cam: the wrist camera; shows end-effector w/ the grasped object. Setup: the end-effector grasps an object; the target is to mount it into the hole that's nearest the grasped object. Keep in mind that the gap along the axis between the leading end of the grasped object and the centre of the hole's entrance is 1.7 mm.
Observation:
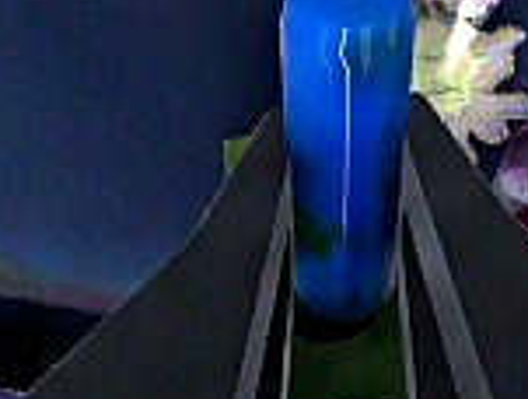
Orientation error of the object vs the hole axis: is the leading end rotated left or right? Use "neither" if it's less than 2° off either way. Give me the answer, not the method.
neither
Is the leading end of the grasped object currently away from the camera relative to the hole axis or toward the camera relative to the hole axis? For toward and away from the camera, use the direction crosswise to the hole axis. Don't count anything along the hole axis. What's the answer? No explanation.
away
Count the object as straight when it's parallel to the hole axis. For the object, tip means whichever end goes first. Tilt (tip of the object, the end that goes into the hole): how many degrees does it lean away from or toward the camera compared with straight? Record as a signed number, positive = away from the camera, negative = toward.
4°
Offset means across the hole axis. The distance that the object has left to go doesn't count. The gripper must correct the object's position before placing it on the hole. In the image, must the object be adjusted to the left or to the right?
To the left
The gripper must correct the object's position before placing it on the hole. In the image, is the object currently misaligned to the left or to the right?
To the right
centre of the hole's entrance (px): [326, 300]
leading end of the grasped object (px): [343, 283]
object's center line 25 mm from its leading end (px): [345, 178]
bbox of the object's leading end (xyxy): [295, 244, 392, 323]
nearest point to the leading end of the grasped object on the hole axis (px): [326, 294]
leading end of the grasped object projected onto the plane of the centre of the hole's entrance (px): [344, 289]
